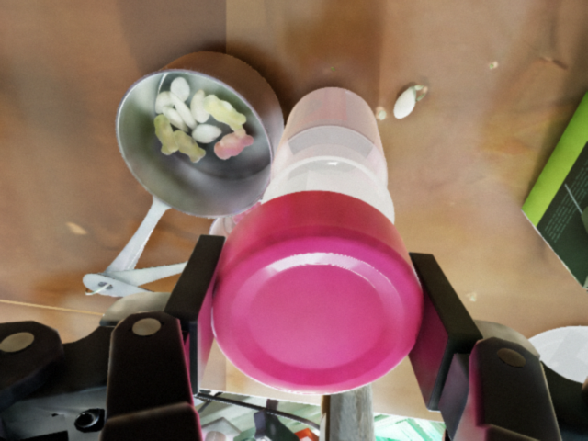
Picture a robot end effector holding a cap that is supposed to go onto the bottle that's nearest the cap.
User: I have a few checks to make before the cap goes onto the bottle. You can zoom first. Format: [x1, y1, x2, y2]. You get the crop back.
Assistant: [140, 0, 490, 350]
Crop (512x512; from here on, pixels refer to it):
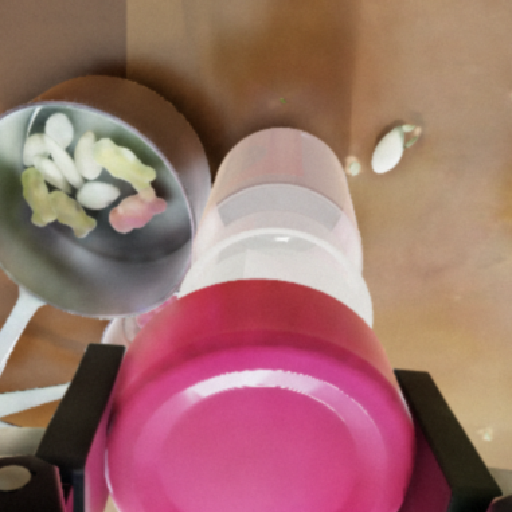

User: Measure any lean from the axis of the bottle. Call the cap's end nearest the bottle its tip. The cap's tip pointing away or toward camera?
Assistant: away

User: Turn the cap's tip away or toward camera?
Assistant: toward

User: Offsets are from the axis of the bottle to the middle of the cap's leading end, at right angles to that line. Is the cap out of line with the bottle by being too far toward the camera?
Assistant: Yes

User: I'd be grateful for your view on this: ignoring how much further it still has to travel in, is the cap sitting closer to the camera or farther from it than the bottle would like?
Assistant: closer

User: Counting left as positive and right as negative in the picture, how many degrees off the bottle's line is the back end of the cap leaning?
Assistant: -5°

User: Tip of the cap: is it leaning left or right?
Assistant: Left.

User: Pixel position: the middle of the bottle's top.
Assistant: (272, 329)

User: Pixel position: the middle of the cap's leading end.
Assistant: (254, 403)

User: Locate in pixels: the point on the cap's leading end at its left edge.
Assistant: (117, 399)

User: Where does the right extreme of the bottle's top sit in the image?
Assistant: (369, 335)

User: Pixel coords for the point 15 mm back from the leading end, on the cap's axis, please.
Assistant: (257, 455)

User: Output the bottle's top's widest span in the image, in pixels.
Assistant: 190

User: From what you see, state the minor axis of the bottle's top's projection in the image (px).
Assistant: 161

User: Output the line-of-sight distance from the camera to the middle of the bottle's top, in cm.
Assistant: 15.5 cm

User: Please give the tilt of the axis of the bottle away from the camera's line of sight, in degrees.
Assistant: 31

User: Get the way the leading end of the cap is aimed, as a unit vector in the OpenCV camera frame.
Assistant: [0.01, -0.47, 0.88]

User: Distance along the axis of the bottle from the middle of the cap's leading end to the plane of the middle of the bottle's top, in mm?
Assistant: 41.0 mm

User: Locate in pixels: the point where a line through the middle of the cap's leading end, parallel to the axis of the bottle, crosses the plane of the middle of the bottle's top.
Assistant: (263, 301)

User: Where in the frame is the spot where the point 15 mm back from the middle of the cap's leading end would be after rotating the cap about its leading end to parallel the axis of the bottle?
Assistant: (249, 458)
